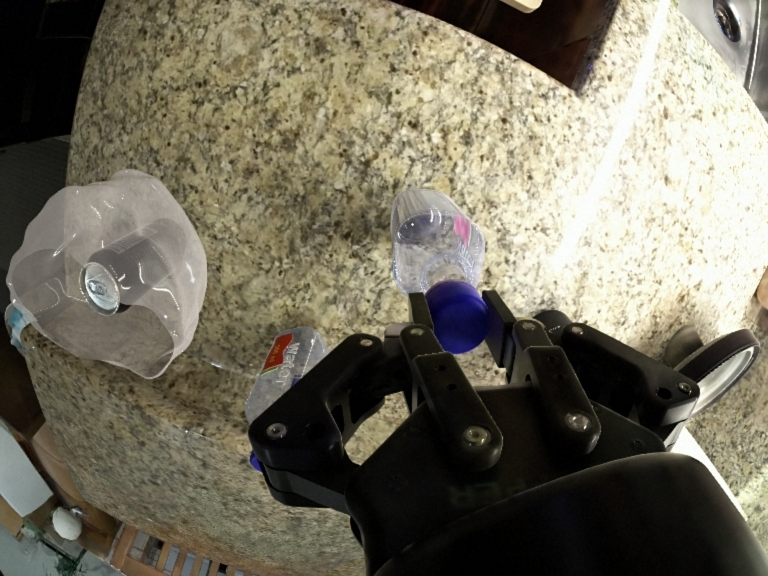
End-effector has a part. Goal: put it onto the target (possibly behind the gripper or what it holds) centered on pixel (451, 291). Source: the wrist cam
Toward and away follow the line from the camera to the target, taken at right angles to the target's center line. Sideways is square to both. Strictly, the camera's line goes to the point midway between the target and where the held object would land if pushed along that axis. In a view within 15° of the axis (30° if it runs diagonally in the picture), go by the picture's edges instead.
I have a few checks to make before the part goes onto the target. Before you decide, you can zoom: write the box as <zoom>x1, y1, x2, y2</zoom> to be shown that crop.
<zoom>390, 260, 510, 380</zoom>
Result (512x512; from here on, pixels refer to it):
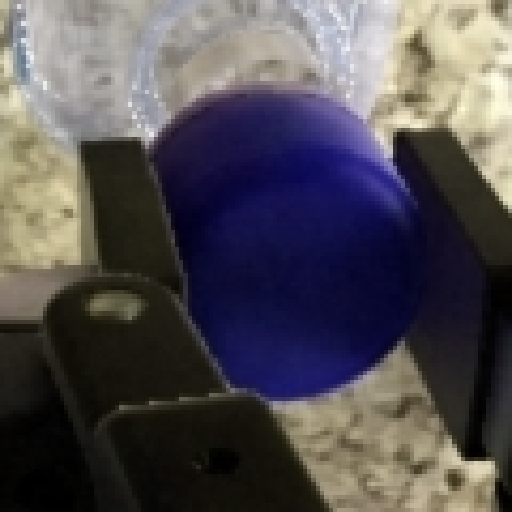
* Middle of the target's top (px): [264, 136]
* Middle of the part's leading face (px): [260, 204]
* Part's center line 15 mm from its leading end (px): [284, 260]
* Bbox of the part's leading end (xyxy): [128, 78, 389, 321]
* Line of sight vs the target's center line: 27.7°
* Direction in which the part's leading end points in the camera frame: [0.00, -0.35, 0.94]
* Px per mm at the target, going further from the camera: 6.8
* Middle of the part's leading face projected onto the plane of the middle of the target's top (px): [229, 119]
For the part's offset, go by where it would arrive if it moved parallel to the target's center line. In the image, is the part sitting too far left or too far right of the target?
Left
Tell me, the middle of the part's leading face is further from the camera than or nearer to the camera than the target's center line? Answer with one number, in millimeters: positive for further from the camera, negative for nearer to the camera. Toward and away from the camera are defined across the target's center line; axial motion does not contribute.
-4
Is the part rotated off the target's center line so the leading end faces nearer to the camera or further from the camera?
Further
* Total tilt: 4.4°
